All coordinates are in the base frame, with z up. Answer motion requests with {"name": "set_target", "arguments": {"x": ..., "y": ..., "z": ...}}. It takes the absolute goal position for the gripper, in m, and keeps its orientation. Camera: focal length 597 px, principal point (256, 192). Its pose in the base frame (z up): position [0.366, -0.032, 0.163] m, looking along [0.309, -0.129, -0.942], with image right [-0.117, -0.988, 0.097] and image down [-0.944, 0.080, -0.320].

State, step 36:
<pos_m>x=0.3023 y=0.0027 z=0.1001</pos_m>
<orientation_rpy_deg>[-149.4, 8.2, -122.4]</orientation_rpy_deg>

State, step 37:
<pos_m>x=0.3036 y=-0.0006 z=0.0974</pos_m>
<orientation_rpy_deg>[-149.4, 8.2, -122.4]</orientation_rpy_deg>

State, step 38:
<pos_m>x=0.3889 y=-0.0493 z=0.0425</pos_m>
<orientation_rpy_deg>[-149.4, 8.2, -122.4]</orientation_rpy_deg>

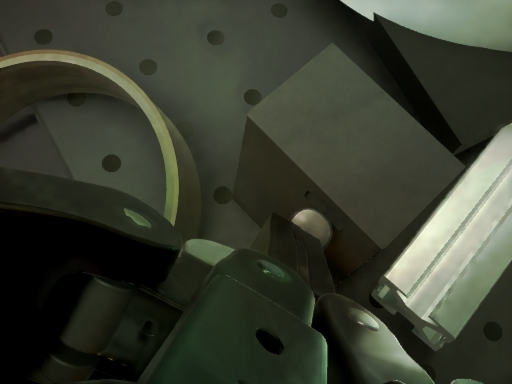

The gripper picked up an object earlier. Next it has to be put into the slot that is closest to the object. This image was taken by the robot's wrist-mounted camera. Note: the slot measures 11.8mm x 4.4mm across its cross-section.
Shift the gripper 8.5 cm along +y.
{"name": "set_target", "arguments": {"x": 0.3889, "y": 0.0357, "z": 0.0425}}

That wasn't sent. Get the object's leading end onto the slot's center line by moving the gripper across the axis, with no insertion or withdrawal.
{"name": "set_target", "arguments": {"x": 0.3890, "y": -0.0492, "z": 0.0409}}

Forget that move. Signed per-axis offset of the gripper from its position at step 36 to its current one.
x=0.0866 y=-0.0520 z=-0.0576
